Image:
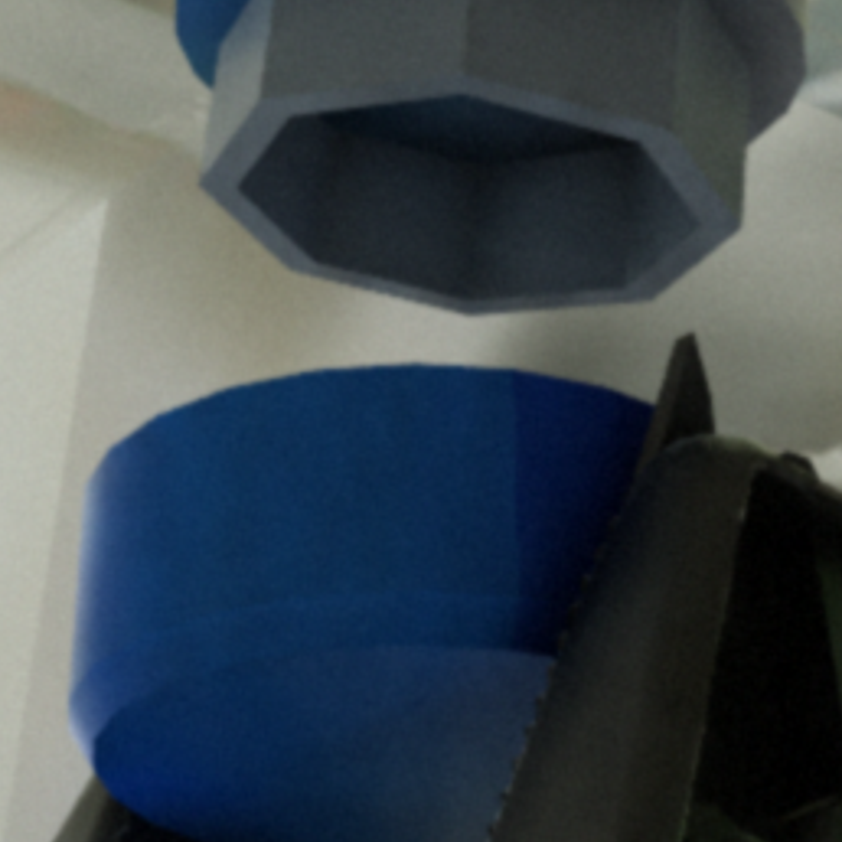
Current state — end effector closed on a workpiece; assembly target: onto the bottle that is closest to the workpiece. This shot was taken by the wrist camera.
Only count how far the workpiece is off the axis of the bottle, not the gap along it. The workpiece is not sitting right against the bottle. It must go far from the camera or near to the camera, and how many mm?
Near to the camera, by 4.9 mm.
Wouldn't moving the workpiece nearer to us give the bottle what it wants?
Yes
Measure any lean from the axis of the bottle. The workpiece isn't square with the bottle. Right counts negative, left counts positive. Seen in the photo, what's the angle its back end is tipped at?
-5°
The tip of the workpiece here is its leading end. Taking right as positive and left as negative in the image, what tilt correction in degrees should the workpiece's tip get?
5°
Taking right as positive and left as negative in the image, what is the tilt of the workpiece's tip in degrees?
-5°
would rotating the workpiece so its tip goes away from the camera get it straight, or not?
no
